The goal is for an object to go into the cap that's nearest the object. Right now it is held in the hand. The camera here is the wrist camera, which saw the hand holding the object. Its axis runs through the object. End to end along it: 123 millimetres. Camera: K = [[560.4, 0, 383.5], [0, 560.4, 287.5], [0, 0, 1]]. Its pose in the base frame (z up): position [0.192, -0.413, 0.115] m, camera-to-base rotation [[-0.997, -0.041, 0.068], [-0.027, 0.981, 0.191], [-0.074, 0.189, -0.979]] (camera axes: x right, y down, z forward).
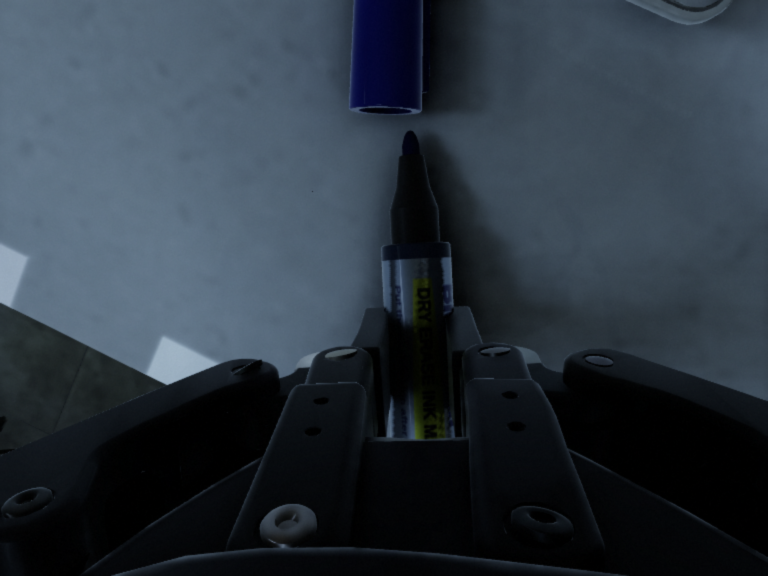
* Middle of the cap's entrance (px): [385, 110]
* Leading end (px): [409, 130]
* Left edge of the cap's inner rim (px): [358, 110]
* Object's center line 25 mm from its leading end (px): [414, 224]
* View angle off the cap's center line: 83°
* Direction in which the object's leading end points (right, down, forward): [-0.05, -1.00, -0.02]
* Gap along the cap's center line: 4.2 mm
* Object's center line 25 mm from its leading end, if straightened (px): [406, 224]
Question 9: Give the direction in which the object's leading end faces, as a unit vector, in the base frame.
[0.09, -0.98, -0.16]
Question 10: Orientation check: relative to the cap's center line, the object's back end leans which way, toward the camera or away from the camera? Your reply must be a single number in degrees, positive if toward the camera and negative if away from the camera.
10
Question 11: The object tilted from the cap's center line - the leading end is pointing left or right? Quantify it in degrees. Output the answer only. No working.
5° left
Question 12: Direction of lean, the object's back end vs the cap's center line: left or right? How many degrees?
5° right
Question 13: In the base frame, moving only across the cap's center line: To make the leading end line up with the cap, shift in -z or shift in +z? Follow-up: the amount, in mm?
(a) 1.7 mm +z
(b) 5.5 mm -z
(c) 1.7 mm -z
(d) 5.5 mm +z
d
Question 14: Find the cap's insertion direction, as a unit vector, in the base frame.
[0.00, -1.00, 0.00]
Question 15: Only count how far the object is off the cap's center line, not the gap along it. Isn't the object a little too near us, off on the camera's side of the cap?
No
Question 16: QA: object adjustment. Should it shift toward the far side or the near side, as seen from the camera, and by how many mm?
Near side, 5.1 mm
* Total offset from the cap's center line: 8.3 mm
